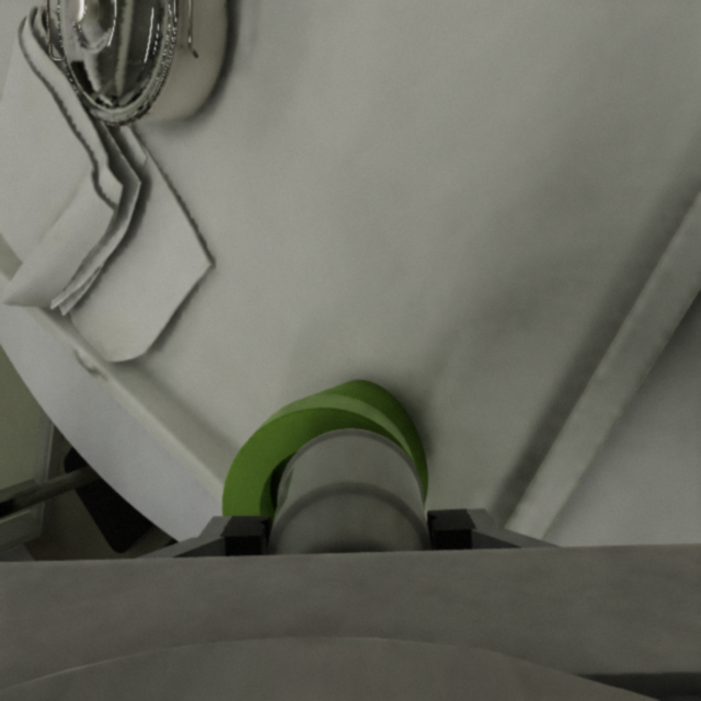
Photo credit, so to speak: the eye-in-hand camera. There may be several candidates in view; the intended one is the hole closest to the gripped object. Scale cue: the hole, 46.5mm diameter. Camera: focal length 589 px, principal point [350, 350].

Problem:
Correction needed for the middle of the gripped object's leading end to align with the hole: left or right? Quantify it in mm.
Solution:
Left, 9 mm

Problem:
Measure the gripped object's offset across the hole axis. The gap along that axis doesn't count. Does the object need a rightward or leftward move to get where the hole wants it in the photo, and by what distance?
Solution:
Leftward, 9 mm

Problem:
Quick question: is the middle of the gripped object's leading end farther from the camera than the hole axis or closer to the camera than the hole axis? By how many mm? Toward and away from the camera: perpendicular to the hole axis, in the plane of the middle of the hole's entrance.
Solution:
Closer, 14 mm

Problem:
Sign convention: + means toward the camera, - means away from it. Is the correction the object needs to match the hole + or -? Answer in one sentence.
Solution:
The correction is -.

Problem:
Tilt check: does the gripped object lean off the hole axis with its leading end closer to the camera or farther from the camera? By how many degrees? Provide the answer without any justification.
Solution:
Farther, 0.6°
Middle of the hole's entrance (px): [322, 508]
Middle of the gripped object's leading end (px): [350, 500]
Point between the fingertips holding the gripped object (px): [350, 539]
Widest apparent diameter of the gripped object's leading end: 145 px
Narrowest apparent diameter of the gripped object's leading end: 142 px
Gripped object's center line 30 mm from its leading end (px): [350, 534]
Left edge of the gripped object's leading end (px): [278, 489]
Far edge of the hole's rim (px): [314, 570]
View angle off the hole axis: 18.7°
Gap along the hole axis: 29 mm
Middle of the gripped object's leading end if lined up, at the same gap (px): [316, 539]
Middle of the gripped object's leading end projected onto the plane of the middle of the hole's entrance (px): [352, 475]
